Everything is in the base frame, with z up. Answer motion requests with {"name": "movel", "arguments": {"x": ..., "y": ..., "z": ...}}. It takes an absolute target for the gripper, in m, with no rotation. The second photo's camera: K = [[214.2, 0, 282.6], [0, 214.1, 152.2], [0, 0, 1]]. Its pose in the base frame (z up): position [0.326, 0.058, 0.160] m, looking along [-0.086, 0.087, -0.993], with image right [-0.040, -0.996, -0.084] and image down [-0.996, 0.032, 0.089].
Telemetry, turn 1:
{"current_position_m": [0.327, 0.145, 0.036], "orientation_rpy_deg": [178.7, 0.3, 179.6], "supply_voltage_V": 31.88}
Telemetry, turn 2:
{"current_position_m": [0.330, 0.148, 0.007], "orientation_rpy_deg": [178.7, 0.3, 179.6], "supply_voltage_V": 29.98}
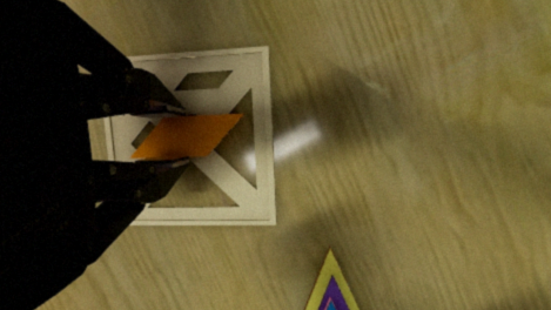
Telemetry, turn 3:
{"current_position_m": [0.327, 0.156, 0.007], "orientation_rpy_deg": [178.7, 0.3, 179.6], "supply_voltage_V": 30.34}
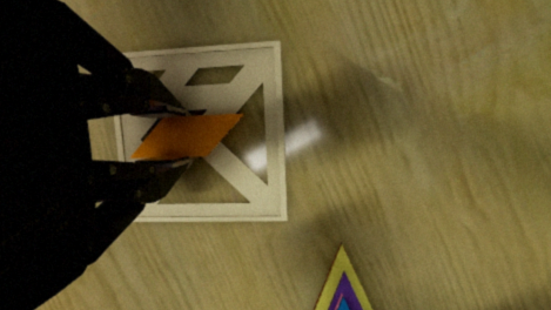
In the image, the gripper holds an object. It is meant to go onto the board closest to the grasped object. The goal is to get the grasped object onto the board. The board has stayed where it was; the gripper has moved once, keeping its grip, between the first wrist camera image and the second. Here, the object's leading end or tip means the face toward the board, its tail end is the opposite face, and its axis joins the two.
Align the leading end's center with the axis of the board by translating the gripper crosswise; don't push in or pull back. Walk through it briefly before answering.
Now at [0.327, 0.156, 0.007]
Move by [-0.001, -0.008, 0.000]
x: 0.327 - 0.001 = 0.326
y: 0.156 - 0.008 = 0.148
z: 0.007 + 0.000 = 0.007
=> {"name": "movel", "arguments": {"x": 0.326, "y": 0.148, "z": 0.007}}
